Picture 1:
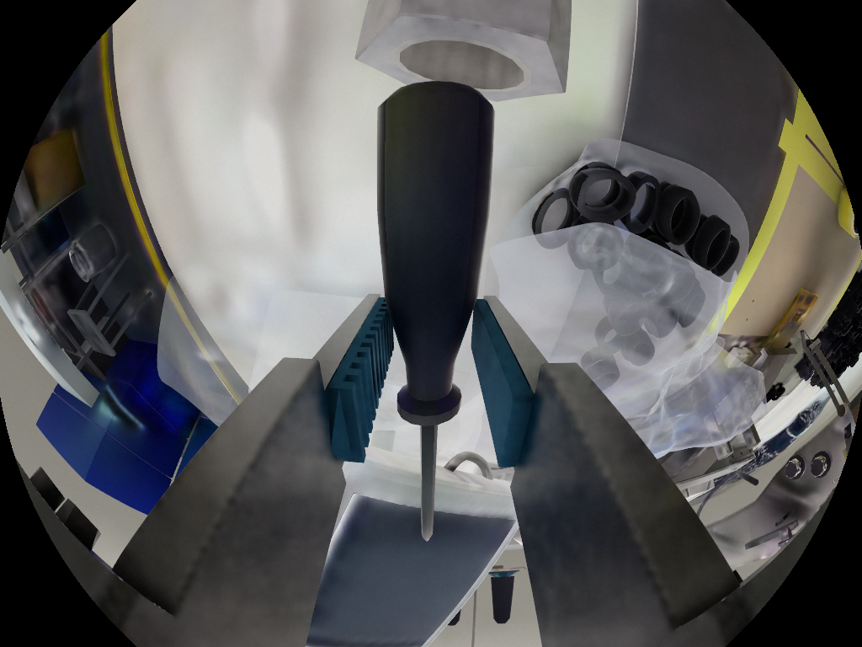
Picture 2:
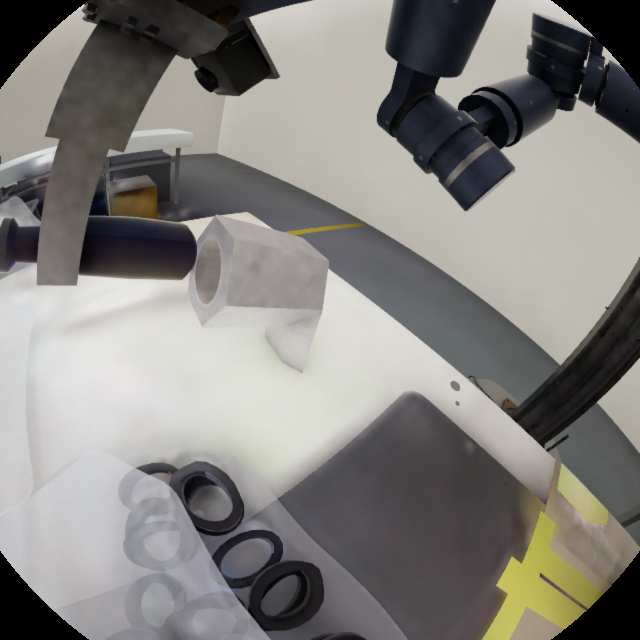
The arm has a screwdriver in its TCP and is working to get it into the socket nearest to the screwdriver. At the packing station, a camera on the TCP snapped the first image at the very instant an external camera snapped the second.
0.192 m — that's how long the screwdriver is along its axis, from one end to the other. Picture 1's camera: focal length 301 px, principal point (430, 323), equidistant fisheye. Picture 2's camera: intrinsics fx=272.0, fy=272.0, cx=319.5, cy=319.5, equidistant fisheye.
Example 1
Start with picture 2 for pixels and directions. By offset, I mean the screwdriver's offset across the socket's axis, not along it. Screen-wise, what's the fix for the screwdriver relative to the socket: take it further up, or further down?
Take it further down on the screen.
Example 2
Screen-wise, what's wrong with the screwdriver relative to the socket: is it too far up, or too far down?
It's too far up on the screen.
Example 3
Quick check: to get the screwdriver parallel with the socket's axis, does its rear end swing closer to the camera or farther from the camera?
Farther
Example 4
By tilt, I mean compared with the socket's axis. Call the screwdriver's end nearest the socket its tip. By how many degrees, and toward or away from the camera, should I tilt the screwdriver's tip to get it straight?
6.4 degrees, toward the camera.
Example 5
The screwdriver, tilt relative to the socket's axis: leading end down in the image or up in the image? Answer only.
Up
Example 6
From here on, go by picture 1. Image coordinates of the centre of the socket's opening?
(462, 67)
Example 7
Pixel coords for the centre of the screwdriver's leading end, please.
(438, 93)
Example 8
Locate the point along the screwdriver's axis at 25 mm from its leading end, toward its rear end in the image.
(436, 189)
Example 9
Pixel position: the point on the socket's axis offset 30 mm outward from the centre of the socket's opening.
(447, 168)
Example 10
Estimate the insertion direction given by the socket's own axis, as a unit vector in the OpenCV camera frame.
[0.13, -0.90, -0.42]
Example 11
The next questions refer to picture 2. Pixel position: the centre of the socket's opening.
(206, 270)
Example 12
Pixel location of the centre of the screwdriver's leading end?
(187, 253)
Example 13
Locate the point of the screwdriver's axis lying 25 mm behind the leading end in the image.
(140, 249)
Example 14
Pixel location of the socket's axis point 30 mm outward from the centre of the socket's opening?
(150, 265)
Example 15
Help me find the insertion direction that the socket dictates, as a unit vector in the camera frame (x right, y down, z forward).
[0.66, 0.00, 0.75]
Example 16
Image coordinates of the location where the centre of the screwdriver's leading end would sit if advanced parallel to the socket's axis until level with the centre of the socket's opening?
(207, 255)
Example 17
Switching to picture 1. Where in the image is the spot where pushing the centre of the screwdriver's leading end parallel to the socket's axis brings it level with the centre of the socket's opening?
(444, 56)
